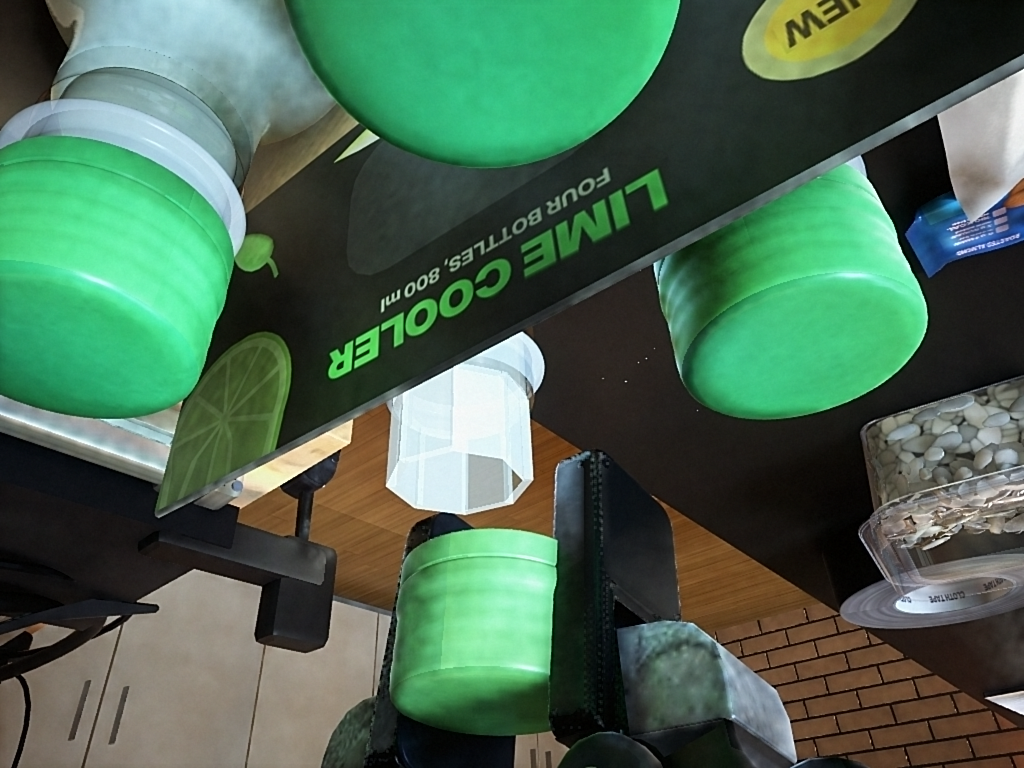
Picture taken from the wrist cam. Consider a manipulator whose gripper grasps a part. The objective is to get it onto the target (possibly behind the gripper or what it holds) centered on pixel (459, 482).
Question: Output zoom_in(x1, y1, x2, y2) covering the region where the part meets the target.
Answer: zoom_in(310, 380, 690, 760)
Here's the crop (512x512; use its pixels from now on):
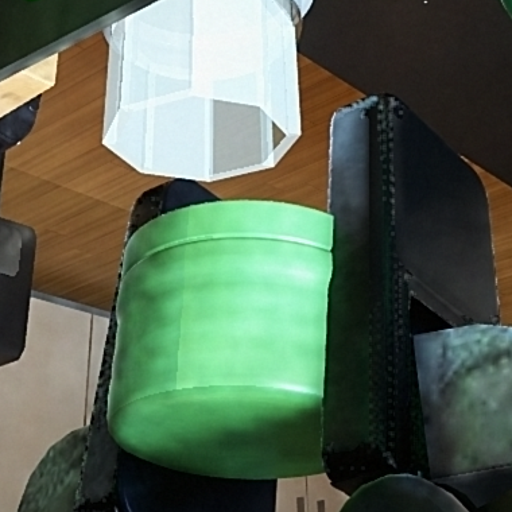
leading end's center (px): [252, 263]
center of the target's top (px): [201, 138]
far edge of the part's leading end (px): [250, 316]
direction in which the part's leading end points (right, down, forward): [0.02, -0.75, 0.66]
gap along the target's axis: 12.2 mm
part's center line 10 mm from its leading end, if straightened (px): [255, 364]
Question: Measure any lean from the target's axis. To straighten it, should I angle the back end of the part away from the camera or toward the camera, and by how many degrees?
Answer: Away from the camera, 5 degrees
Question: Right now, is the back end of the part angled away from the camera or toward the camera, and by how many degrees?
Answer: Toward the camera, 5 degrees
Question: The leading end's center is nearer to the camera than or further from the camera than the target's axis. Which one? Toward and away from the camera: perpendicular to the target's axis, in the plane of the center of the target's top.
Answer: further
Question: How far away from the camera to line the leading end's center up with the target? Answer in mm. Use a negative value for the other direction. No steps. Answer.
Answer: -3.9
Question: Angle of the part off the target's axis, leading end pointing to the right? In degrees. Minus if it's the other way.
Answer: 4
